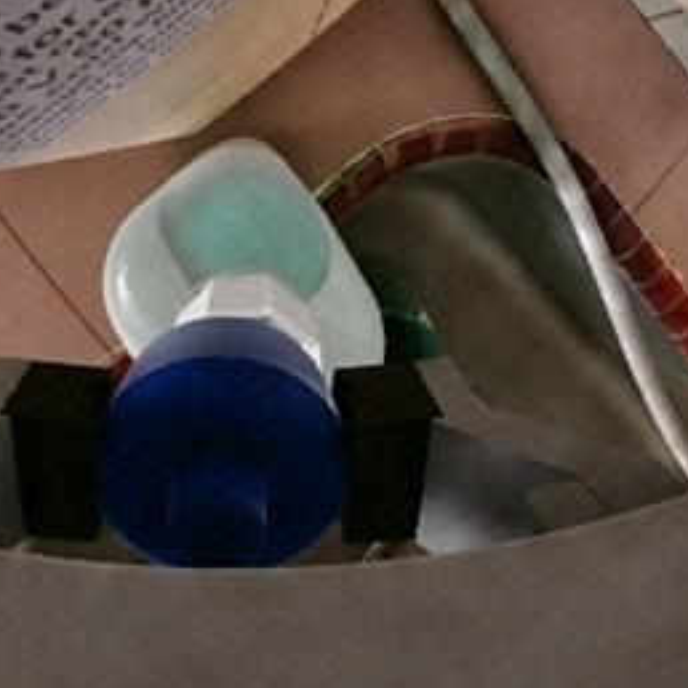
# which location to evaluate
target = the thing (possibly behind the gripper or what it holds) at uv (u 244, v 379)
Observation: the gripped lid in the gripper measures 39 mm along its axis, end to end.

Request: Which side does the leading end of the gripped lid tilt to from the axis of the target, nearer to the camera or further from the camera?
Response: Further

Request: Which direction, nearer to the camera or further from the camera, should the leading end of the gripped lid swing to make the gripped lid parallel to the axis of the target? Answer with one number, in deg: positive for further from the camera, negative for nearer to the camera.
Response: -4

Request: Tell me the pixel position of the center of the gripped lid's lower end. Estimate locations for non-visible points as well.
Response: [224, 410]

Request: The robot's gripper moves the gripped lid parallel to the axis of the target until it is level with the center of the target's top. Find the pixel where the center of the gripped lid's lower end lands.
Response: [225, 401]

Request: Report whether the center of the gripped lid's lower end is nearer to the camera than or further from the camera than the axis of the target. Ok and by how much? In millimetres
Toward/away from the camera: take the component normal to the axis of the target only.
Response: Further, 3.8 mm

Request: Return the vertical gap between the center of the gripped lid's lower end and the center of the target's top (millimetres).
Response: 3.4 mm

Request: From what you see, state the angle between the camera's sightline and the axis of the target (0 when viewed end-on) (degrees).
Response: 21°

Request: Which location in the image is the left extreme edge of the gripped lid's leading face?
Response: [120, 403]

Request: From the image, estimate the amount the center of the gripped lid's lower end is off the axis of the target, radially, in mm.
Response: 4.6 mm
